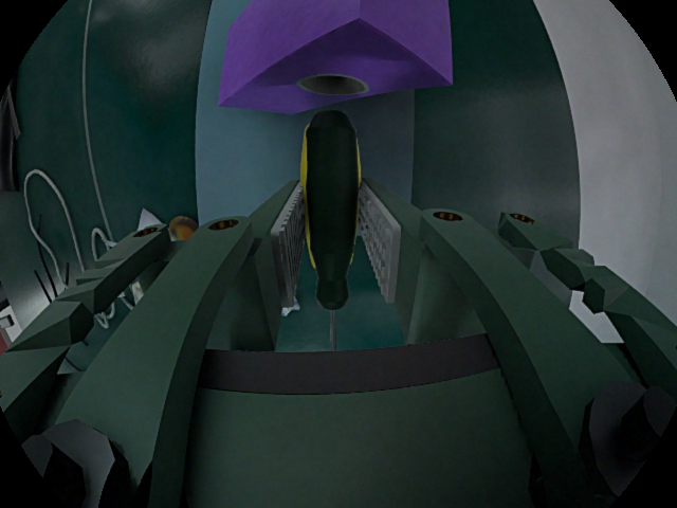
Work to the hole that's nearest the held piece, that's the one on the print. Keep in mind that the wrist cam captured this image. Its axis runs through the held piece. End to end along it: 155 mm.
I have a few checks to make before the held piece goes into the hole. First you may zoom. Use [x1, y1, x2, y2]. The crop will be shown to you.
[210, 60, 470, 320]
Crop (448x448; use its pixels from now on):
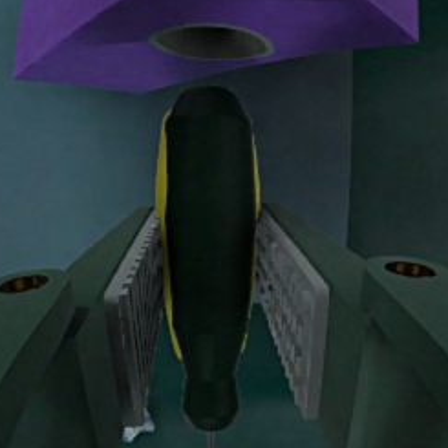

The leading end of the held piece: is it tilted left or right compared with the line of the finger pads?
Right

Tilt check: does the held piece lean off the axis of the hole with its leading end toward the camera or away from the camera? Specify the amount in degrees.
4 degrees away

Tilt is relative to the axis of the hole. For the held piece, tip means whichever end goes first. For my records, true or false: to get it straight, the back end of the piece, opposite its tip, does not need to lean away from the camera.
False

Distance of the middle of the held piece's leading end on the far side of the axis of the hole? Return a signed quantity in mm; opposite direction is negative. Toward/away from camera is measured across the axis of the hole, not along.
0.6

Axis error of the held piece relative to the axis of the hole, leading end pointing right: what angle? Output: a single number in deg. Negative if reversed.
-3

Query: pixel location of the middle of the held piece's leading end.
(207, 88)

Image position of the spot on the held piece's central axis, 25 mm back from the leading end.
(207, 180)

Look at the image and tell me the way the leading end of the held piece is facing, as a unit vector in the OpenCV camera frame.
[0.00, -0.97, -0.26]

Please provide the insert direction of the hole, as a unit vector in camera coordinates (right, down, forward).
[0.06, -0.95, -0.31]

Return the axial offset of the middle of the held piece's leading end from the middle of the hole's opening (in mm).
12.5

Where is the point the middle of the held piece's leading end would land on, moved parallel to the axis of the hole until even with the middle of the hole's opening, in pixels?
(210, 44)

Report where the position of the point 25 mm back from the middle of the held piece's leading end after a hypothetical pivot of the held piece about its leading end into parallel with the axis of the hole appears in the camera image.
(201, 180)
